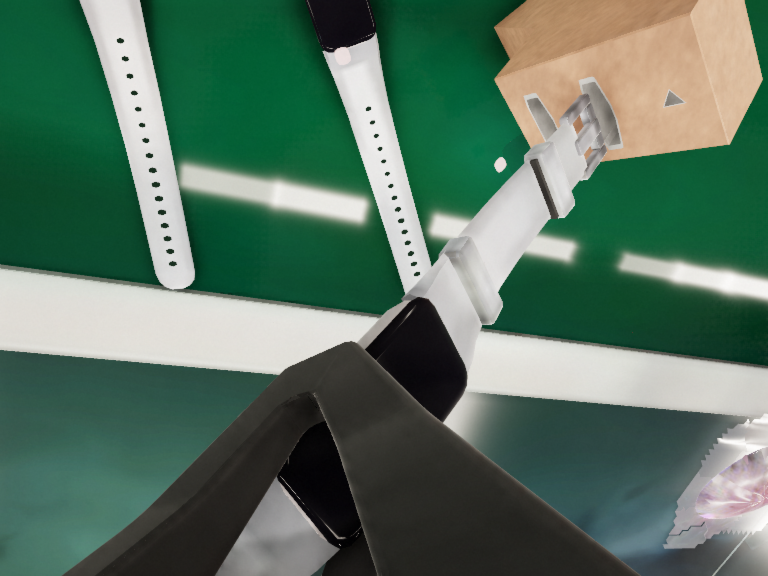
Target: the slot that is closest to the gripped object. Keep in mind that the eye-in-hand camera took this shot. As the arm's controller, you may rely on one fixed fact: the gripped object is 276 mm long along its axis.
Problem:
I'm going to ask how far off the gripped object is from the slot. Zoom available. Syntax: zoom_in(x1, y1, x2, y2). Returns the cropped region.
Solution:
zoom_in(410, 10, 740, 340)
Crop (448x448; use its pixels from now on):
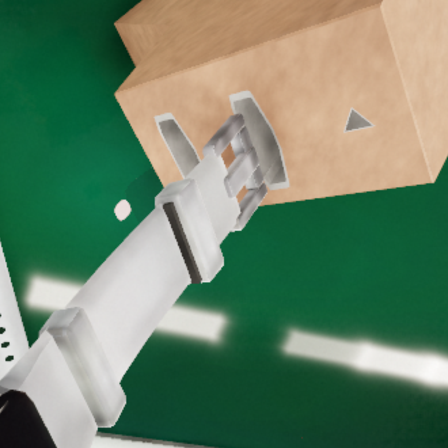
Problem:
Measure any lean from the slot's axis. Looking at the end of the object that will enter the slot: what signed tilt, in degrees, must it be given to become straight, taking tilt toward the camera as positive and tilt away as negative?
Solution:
13°
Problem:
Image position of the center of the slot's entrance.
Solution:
[262, 142]
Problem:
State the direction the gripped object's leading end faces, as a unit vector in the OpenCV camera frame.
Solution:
[0.59, -0.60, 0.54]
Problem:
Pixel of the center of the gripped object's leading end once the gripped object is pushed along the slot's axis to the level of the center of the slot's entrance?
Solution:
[262, 139]
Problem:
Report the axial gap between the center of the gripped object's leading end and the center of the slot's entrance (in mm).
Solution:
5.3 mm
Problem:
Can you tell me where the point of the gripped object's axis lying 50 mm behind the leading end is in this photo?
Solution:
[157, 264]
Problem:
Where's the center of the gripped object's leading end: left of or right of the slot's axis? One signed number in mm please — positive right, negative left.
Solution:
-0.4
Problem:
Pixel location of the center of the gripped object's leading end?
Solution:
[252, 153]
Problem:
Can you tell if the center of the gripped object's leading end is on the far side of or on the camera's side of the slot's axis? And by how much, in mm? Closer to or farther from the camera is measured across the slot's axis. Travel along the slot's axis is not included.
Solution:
camera's side, 0.7 mm
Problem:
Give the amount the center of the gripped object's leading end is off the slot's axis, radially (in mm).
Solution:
0.8 mm
